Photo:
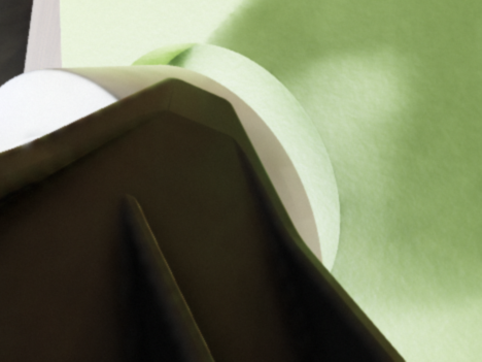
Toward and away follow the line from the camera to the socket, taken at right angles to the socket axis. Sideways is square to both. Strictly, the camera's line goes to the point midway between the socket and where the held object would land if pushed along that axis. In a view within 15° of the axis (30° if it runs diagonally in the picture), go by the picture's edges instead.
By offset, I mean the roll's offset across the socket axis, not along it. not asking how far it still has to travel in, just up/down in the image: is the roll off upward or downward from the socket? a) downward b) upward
a
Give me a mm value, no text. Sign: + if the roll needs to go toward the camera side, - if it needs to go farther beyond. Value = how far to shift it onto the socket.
-6.1
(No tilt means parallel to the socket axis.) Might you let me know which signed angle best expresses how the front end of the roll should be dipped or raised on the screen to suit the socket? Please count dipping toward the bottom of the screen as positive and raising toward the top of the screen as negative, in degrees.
-4.5°
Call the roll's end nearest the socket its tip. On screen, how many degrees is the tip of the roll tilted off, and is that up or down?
4.5°, down
